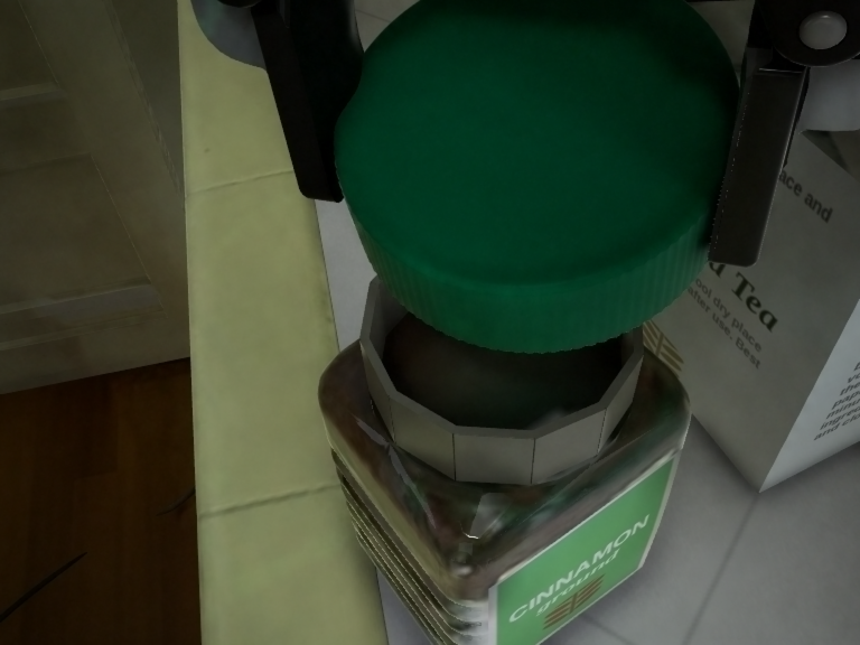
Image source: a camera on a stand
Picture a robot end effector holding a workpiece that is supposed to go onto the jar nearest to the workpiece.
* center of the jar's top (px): (500, 317)
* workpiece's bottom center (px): (536, 184)
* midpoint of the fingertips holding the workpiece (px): (525, 217)
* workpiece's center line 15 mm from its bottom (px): (530, 133)
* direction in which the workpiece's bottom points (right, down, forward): [0.17, 0.42, 0.89]
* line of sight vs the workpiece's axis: 34 degrees
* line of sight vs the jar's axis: 38 degrees
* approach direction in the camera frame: [0.05, 0.61, 0.79]
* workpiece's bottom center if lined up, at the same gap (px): (504, 196)
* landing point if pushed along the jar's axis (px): (528, 305)
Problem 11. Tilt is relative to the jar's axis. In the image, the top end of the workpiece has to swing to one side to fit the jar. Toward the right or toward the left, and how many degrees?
Toward the right, 6°
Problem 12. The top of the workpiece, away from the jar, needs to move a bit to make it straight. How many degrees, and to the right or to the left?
6° to the right
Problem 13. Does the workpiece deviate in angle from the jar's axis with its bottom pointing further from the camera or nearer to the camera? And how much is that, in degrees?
13 degrees further
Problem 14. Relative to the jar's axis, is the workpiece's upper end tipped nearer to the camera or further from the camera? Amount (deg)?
13 degrees nearer
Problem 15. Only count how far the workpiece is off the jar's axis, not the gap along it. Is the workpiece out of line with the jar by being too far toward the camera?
No
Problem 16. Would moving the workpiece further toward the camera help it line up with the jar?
Yes
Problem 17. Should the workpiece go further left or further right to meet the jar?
left
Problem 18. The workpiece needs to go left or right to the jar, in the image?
Left
